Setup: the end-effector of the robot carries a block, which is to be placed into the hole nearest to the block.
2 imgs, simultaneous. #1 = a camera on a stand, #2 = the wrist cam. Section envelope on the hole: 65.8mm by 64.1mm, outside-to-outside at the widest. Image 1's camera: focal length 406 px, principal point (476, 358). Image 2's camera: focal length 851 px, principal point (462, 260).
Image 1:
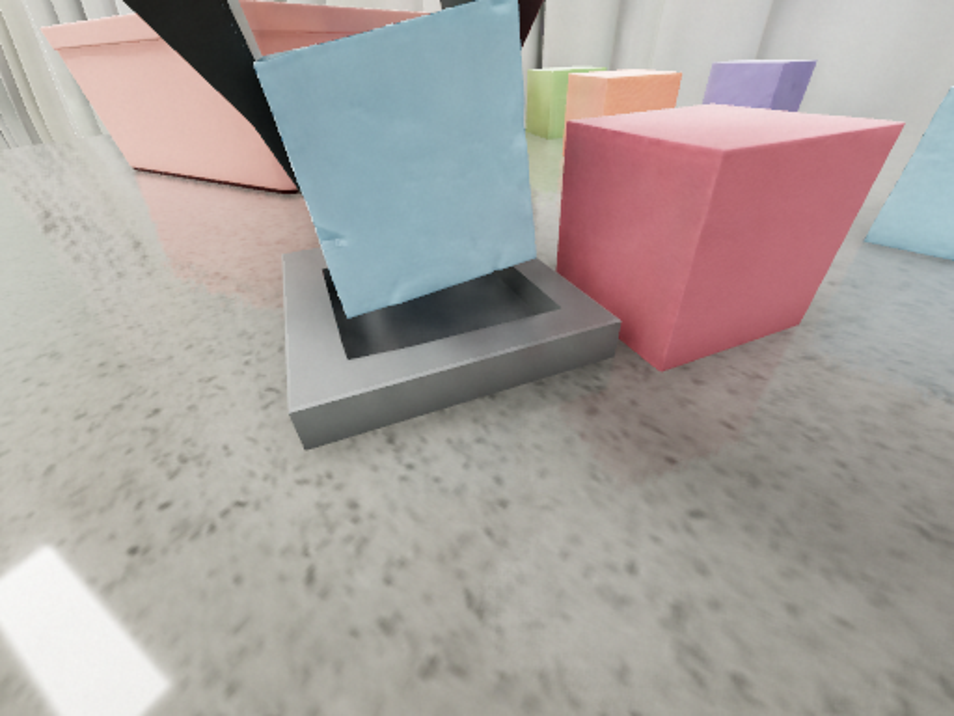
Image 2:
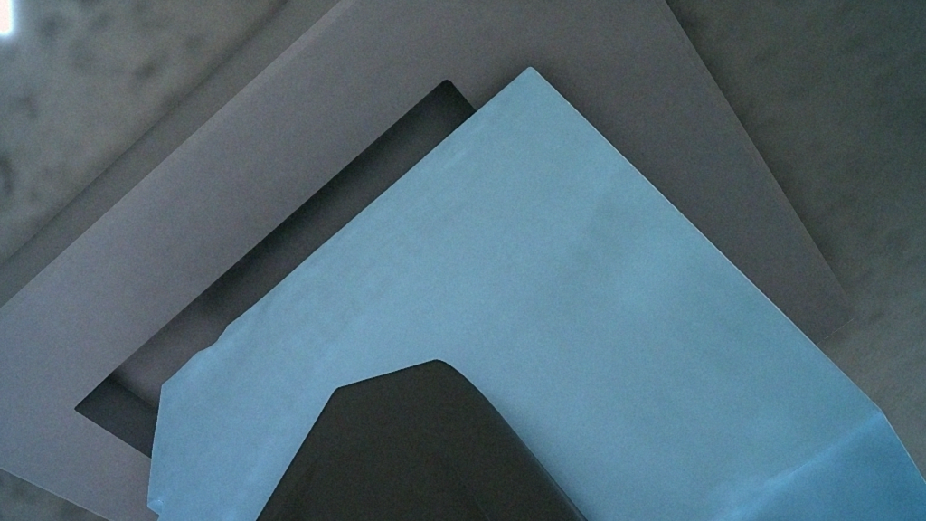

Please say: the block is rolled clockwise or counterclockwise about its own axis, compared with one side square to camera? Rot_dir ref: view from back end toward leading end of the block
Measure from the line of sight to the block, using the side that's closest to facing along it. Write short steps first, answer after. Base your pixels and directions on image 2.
Across its leading end, its midline runs from (320, 509) to (668, 243)
Square to the camera, that would run from (275, 459) to (696, 306)
So it's rolled about 22° counterclockwise
=> counterclockwise

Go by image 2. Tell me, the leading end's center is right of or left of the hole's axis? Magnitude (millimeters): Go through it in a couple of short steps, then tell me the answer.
Leading end at (487, 382), hole at (414, 387)
Gap along the axis ≈ 7.5 mm
Pushed straight in, it lands at (472, 346)
Its miss has a component of 68.7 px right
Scale that way ≈ 7.17 px/mm
Offset = 68.7 / 7.17 = 9.6 mm
=> 9.6 mm right

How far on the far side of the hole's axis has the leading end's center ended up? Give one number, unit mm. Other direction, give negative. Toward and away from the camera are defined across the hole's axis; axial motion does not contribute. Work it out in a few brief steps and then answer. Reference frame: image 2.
Image 2: leading end at (487, 382), hole at (414, 387)
Image 1: leading end at (420, 254), hole at (429, 286)
Let g be the gap along the axis, d the offset away from image 2's camera, and s the offset to the right in image 2
s ≈ 9.6 mm
In image 2 it looks 2.1 mm out along the axis: 0.69 g + 0.72 d - 0.04 s = 2.1
In image 1 it looks 11.2 mm out along the axis: 0.89 g - 0.08 d + 0.44 s = 11.2
Solving: g = 7.5 mm, d = -3.7 mm
=> -3.7

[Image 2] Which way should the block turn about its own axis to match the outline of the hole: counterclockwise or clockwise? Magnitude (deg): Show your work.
Across its leading end, its midline runs from (320, 509) to (668, 243)
Matched to the hole, that would run from (322, 510) to (666, 241)
So it's rolled about 1° clockwise
=> 1° counterclockwise

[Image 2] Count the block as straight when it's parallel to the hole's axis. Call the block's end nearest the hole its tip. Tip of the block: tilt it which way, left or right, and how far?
2° to the left

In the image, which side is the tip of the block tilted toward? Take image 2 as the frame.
Right

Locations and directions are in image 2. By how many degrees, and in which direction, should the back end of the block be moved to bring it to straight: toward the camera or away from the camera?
7°, away from the camera

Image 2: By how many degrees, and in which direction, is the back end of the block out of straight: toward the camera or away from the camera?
7°, toward the camera
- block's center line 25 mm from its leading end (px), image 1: (400, 180)
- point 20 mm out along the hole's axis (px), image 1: (422, 228)
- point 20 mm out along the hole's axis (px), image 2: (446, 497)
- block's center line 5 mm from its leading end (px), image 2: (495, 405)
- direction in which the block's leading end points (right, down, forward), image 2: [-0.19, -0.46, 0.87]
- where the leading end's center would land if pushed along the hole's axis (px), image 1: (422, 274)
